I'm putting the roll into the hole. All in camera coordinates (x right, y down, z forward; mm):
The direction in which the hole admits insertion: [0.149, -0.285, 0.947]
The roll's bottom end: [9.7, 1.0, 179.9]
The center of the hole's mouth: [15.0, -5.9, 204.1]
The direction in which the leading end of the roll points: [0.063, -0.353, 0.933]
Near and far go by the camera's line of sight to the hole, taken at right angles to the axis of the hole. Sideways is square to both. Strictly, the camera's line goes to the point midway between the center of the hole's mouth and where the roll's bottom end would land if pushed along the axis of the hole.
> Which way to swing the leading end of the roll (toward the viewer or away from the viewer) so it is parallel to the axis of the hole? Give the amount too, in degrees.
away, 2.5°
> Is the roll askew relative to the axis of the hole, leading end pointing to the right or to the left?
left
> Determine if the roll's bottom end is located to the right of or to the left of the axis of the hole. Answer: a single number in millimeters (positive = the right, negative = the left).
-1.5
